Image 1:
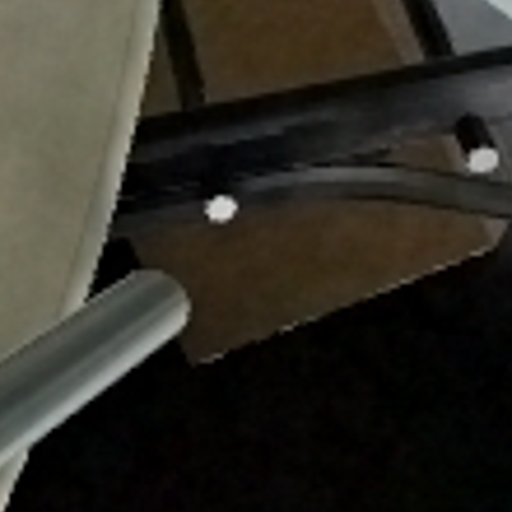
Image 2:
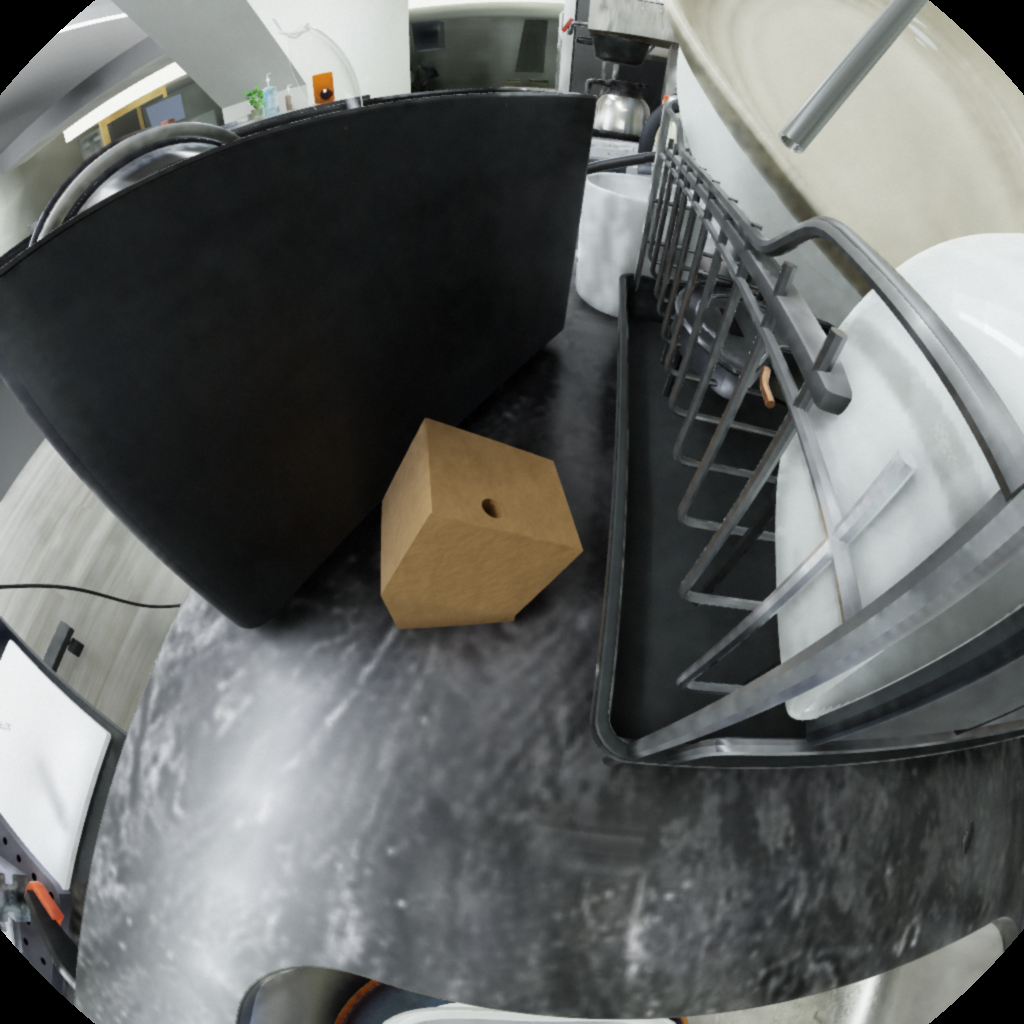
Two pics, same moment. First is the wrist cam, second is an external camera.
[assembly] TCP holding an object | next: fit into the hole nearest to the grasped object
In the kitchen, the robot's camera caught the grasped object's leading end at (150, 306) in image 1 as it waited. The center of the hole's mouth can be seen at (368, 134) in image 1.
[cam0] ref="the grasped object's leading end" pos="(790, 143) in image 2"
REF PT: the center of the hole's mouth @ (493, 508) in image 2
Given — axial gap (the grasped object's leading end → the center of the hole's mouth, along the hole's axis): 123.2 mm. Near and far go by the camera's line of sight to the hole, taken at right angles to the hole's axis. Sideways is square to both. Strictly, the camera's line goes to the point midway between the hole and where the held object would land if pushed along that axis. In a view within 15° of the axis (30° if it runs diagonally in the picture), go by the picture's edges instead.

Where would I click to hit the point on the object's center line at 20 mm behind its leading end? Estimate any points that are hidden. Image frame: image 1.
(86, 351)

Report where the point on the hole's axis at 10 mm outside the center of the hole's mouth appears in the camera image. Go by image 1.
(356, 145)

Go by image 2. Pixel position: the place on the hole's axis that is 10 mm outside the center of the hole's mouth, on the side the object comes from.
(510, 485)

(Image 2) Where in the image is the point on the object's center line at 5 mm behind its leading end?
(801, 129)

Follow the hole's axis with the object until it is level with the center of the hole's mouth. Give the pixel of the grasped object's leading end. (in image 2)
(500, 509)

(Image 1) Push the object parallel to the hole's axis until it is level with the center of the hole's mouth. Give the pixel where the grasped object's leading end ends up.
(356, 117)

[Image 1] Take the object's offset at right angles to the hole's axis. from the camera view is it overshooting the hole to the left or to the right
to the left

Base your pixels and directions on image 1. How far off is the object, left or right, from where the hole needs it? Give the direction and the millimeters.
2 mm left

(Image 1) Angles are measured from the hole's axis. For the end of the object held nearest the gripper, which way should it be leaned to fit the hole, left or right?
right

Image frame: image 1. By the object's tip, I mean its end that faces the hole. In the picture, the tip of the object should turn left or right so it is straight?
left

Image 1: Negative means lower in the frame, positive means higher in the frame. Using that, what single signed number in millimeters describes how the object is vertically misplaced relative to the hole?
+2 mm

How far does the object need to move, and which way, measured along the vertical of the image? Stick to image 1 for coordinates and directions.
2 mm toward the bottom

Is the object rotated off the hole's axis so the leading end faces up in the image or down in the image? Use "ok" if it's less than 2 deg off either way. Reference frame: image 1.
ok

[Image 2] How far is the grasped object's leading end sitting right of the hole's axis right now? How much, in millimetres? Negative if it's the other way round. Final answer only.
2

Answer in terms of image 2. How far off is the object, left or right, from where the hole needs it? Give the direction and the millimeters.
2 mm right
